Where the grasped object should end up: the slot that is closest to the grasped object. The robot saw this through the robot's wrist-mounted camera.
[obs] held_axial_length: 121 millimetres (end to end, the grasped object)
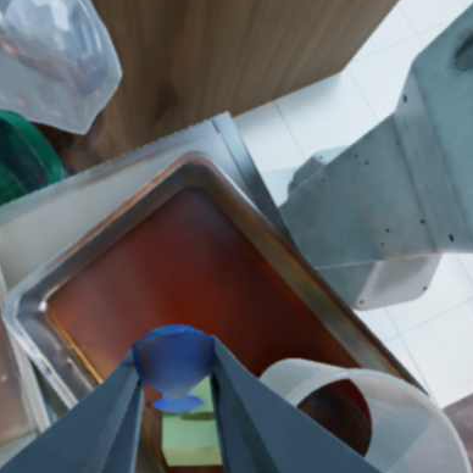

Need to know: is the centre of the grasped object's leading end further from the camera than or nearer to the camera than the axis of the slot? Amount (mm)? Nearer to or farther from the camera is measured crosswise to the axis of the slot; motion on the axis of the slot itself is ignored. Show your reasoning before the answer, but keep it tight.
Leading end at [179, 410], slot at [205, 416]
Gap along the axis ≈ 5.2 mm
Pushed straight in, it lands at [180, 413]
Its miss has a component of 4.2 px further from the camera
Scale that way ≈ 1.63 px/mm
Offset = 4.2 / 1.63 = 2.6 mm
Answer: 2.6 mm further
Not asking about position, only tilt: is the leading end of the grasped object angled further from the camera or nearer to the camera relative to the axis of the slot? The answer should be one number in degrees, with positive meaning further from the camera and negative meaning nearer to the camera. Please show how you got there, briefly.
If it were straight, the grasped object would be seen about 18° from end-on
It's seen about 9° from end-on
Its back end leans 18 - 9 = 9° nearer to the camera, so its leading end points further from the camera
Answer: +9
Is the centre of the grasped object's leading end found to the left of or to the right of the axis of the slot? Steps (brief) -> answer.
Leading end at [179, 410], slot at [205, 416]
Gap along the axis ≈ 5.2 mm
Pushed straight in, it lands at [180, 413]
Its miss has a component of 25.1 px to the left
Scale that way ≈ 1.43 px/mm
Offset = 25.1 / 1.43 = 17.6 mm
Answer: Left
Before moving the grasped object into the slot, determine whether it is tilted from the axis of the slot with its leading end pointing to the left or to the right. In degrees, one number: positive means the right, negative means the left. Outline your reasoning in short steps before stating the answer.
Leading end at [179, 410]
50 mm back along its center line: [178, 393]
If it were straight, that would be at [174, 377]
The difference has a component of 3.2 px to the right
At about 1.84 px/mm, that's 3.2 / 1.84 = 1.7 mm
Its back end leans asin(1.7 / 50) = 2° that way, so its leading end points to the left
Answer: -2
